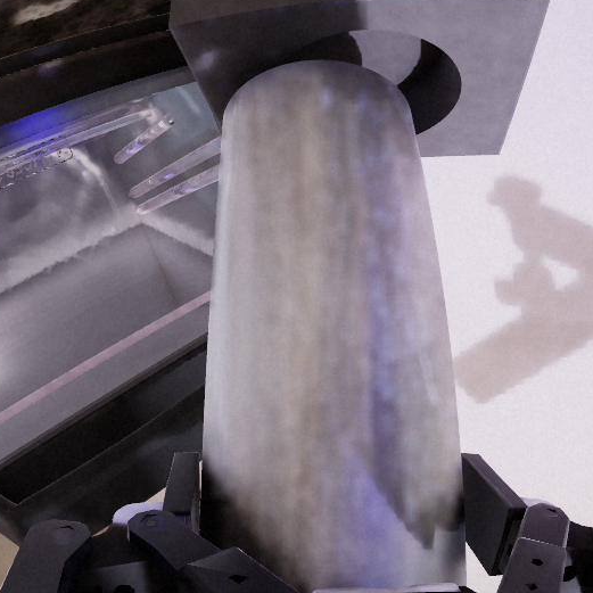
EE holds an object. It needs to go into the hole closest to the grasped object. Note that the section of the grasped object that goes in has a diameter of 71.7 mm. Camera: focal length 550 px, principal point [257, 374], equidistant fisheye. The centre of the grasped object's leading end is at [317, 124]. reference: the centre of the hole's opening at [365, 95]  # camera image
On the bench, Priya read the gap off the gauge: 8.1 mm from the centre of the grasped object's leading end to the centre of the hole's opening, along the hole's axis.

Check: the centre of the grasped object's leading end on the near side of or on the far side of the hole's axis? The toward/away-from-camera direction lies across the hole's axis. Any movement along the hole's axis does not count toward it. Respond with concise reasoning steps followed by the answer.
Leading end at [317, 124], hole at [365, 95]
Gap along the axis ≈ 8.1 mm
Pushed straight in, it lands at [315, 107]
Its miss has a component of 7.8 px to the far side
Scale that way ≈ 1.54 px/mm
Offset = 7.8 / 1.54 = 5.1 mm
So: Far side
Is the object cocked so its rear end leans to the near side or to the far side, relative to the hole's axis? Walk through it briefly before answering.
Leading end at [317, 124]
50 mm back along its center line: [324, 239]
If it were straight, that would be at [326, 245]
The difference has a component of 5.2 px to the near side
At about 1.13 px/mm, that's 5.2 / 1.13 = 4.6 mm
Its rear end leans asin(4.6 / 50) = 5° that way, so its leading end points to the far side
So: Near side
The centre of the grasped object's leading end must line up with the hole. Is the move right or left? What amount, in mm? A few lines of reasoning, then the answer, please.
Leading end at [317, 124], hole at [365, 95]
Gap along the axis ≈ 8.1 mm
Pushed straight in, it lands at [315, 107]
Its miss has a component of 50.4 px left
Scale that way ≈ 2.65 px/mm
Offset = 50.4 / 2.65 = 19.0 mm
So: 19.0 mm right
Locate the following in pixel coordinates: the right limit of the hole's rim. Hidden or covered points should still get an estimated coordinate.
[460, 91]
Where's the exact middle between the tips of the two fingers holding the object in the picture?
[320, 469]
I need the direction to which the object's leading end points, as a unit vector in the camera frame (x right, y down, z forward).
[0.00, -0.97, 0.24]
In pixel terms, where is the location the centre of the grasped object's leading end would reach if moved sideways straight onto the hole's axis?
[367, 112]
